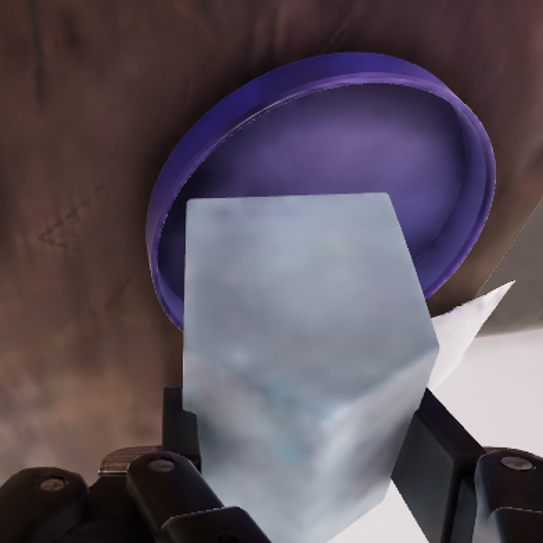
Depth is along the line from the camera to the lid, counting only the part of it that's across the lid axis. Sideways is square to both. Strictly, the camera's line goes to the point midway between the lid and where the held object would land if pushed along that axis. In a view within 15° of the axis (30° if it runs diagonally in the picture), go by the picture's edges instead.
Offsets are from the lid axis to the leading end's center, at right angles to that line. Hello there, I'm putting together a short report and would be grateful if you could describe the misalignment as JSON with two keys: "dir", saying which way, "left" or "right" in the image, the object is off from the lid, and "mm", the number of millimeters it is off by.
{"dir": "left", "mm": 14.1}

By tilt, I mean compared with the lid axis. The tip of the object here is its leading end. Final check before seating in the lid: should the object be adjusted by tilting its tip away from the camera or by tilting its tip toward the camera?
It should be adjusted by tilting its tip 7° toward the camera.

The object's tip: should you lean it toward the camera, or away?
toward

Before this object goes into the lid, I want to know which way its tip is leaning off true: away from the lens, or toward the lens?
Away from the lens

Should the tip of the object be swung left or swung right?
It should be swung left.
